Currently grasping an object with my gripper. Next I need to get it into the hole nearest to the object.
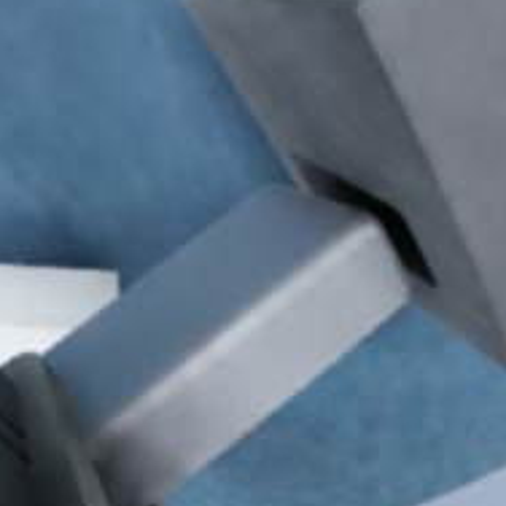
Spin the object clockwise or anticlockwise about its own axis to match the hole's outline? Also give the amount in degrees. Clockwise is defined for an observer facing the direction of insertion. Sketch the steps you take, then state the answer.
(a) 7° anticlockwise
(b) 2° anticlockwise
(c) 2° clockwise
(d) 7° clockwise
Across its leading end, its midline runs from (318, 189) to (361, 263)
Matched to the hole, that would run from (321, 190) to (358, 262)
So it's rolled about 7° anticlockwise
Final answer: d
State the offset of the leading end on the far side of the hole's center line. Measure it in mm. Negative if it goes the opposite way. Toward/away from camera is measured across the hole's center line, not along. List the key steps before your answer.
Leading end at (340, 227), hole at (357, 213)
Gap along the axis ≈ 2.9 mm
Pushed straight in, it lands at (358, 213)
Its miss has a component of 0.2 px nearer to the camera
Scale that way ≈ 1.9 px/mm
Offset = 0.2 / 1.9 = 0.1 mm
Final answer: -0.1
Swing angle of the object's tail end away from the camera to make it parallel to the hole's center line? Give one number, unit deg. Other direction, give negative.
5
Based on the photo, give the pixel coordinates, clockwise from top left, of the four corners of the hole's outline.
(286, 148), (401, 211), (441, 292), (326, 214)
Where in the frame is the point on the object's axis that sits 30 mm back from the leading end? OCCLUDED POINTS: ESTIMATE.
(150, 375)
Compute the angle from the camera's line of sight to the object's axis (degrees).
73°
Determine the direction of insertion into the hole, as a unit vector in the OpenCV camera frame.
[0.78, -0.61, 0.11]
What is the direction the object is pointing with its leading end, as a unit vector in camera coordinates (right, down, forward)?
[0.78, -0.59, 0.20]
